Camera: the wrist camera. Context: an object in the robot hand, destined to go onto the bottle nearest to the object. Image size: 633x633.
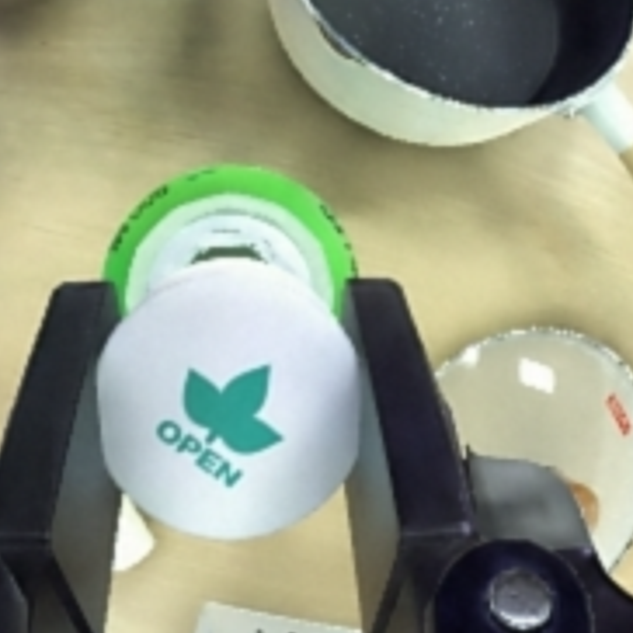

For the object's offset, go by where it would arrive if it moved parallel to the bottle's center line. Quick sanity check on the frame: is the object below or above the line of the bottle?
Below
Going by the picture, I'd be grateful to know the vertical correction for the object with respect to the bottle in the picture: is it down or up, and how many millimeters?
Up, 8 mm
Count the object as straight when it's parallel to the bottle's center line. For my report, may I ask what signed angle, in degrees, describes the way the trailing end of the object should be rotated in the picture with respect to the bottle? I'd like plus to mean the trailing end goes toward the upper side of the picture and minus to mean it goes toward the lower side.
+4°
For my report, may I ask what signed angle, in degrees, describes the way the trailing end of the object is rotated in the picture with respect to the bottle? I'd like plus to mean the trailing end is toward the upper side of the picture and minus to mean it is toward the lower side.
-4°
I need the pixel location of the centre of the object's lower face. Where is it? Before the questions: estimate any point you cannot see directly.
(232, 369)
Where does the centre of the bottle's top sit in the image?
(227, 304)
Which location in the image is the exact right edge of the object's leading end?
(342, 369)
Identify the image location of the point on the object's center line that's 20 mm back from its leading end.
(227, 412)
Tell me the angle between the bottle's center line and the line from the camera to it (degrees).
3°
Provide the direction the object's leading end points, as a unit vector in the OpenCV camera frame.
[0.01, -0.21, 0.98]
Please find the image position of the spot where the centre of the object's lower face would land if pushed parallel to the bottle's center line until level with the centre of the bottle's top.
(233, 352)
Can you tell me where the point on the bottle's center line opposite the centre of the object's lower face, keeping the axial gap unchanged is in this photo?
(225, 312)
